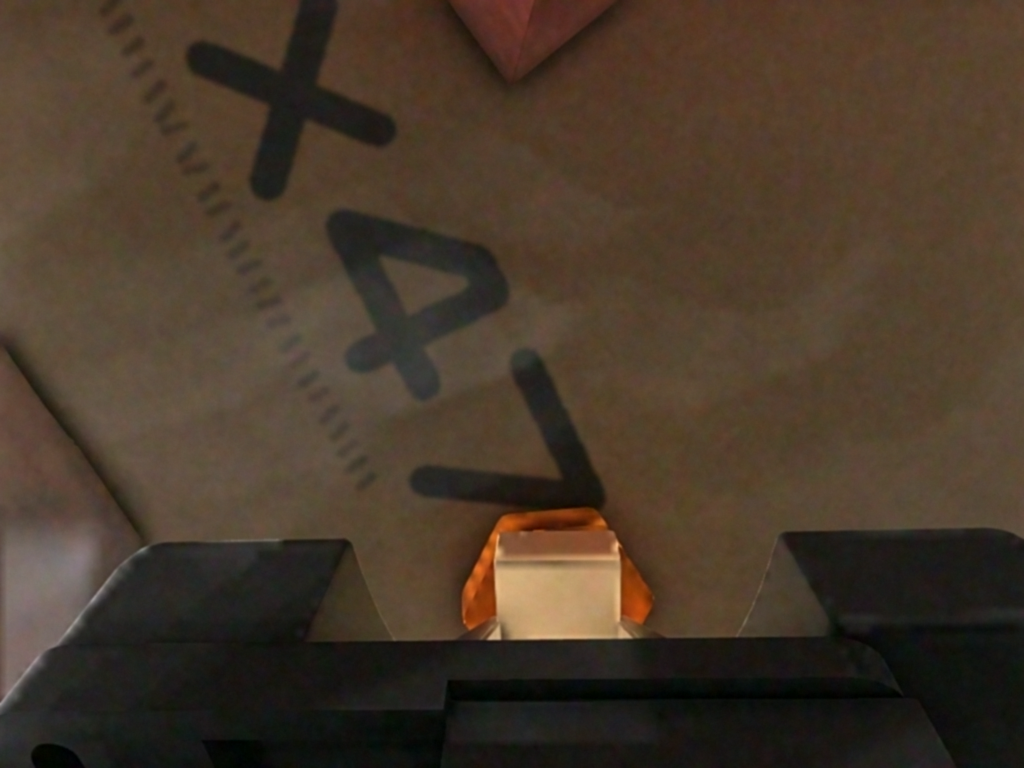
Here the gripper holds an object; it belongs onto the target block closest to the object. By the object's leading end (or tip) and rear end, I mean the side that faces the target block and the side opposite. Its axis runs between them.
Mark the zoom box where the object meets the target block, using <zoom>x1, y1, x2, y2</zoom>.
<zoom>390, 368, 790, 768</zoom>
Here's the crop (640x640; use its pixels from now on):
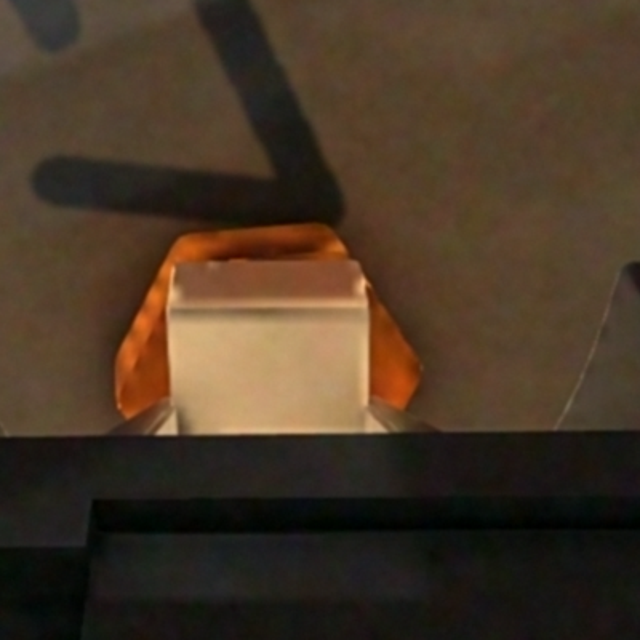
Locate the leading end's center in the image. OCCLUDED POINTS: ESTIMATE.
(269, 422)
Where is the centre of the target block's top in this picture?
(272, 387)
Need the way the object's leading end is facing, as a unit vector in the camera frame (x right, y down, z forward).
[0.05, -0.23, 0.97]
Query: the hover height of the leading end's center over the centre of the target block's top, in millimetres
11 mm
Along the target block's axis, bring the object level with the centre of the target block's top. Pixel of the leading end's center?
(258, 388)
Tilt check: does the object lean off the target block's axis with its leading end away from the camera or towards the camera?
Towards
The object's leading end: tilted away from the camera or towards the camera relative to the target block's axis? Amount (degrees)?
Towards, 3°
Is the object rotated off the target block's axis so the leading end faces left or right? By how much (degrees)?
Right, 10°
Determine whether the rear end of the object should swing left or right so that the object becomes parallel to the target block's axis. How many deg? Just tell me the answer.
Right, 10°
